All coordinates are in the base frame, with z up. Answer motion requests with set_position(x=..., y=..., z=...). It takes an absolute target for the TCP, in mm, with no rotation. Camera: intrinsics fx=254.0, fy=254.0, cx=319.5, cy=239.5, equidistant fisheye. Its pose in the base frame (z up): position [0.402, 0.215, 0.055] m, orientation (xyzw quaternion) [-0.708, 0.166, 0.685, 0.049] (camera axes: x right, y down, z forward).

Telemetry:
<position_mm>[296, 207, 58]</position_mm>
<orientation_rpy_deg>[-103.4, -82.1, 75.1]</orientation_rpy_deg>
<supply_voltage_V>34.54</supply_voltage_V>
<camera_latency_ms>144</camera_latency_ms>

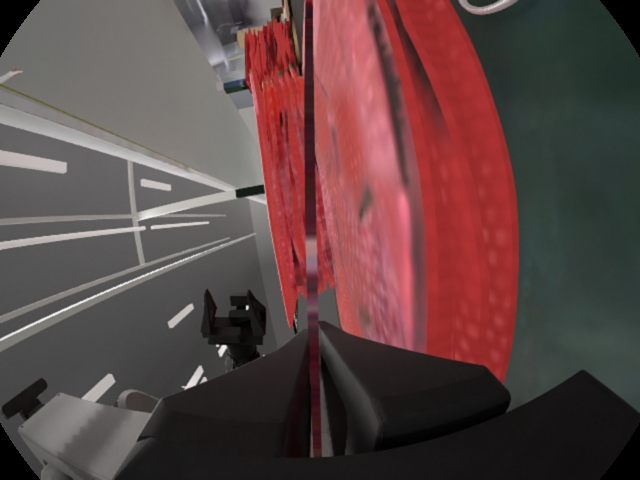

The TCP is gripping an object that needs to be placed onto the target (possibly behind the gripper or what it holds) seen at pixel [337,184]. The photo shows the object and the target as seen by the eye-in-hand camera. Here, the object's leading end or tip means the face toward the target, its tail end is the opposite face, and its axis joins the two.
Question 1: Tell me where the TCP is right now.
[296, 207, 58]
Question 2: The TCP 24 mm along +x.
set_position(x=320, y=207, z=58)
